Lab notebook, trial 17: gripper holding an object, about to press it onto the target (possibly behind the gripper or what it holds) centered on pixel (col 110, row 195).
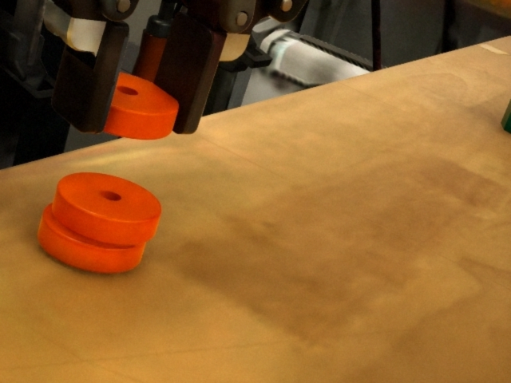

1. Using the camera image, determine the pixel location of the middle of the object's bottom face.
(118, 117)

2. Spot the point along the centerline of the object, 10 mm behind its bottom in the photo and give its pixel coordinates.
(126, 90)

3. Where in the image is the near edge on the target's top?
(105, 217)

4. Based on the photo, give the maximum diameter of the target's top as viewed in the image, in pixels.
108 px

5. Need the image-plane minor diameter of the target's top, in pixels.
42 px

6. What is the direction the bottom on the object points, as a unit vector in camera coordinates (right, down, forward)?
[-0.30, 0.88, 0.37]

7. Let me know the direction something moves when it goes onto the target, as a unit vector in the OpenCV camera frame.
[-0.29, 0.89, 0.36]

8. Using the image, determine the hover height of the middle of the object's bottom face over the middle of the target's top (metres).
0.0276 m

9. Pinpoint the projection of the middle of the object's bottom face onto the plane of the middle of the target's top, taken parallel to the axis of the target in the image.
(99, 190)

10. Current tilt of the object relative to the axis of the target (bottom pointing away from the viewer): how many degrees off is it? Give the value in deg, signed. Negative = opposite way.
1

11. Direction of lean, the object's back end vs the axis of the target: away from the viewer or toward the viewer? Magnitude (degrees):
toward, 1°
